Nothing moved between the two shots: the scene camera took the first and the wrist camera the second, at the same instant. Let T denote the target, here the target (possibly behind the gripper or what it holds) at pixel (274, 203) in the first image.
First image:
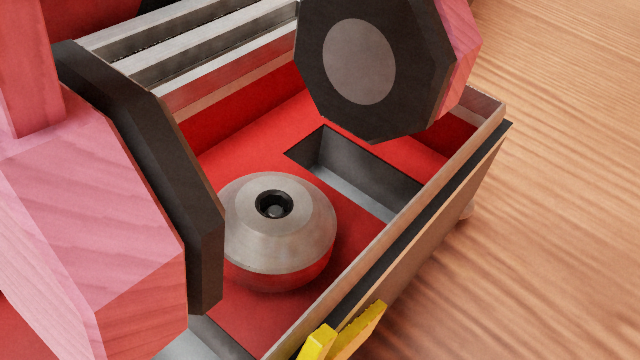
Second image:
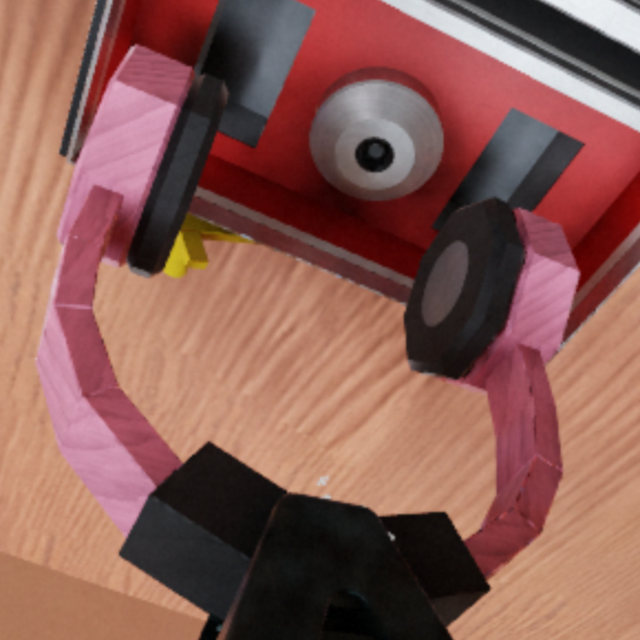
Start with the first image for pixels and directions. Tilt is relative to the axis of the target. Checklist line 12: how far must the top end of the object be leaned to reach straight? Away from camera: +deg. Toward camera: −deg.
-4°
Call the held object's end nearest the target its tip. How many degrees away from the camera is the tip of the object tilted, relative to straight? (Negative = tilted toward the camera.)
-4°
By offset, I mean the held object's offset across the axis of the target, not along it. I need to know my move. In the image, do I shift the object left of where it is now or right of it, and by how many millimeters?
Right of it, 3.3 mm
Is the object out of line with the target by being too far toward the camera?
Yes
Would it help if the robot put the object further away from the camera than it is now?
Yes
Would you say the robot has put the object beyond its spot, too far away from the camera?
No
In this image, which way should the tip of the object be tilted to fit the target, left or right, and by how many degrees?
Right, 2 degrees
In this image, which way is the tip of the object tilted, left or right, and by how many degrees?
Left, 2 degrees
